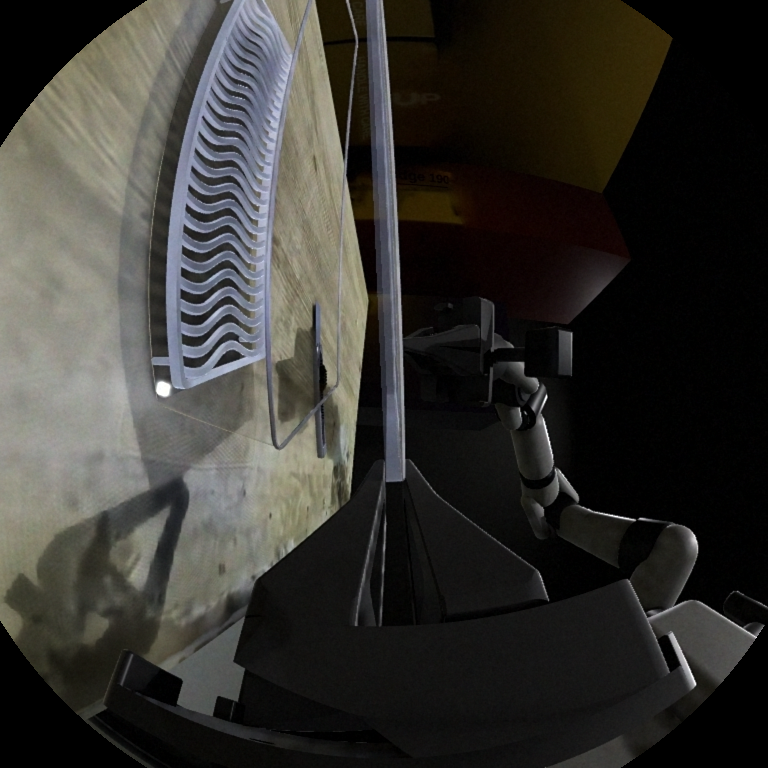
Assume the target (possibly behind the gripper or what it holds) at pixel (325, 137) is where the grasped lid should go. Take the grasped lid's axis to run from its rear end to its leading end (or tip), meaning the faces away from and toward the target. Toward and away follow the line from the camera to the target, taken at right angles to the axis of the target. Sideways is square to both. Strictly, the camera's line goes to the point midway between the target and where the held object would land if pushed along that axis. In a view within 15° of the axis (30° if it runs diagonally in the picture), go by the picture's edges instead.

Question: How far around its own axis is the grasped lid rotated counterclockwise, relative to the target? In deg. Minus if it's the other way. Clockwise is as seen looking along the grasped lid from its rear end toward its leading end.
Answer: 1

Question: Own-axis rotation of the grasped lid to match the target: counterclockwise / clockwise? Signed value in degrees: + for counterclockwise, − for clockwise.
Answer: -1

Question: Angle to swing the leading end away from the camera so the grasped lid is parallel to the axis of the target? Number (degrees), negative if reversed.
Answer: 6

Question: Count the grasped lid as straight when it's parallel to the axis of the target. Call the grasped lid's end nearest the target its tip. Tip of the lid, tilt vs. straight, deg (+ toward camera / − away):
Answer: 6°

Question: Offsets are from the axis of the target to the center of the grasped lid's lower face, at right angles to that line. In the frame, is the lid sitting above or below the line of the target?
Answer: Above

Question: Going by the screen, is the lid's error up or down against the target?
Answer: The error is up on the screen.

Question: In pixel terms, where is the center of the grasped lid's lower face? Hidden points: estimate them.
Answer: [374, 132]

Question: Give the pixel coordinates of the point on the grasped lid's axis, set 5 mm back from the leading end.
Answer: [384, 131]

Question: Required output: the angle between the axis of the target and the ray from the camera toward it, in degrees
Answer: 76°

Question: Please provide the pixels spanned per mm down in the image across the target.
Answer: 1.8

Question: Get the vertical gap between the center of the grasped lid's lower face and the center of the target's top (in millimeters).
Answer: 24.6 mm

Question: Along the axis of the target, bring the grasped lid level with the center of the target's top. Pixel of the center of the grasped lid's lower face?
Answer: [323, 135]
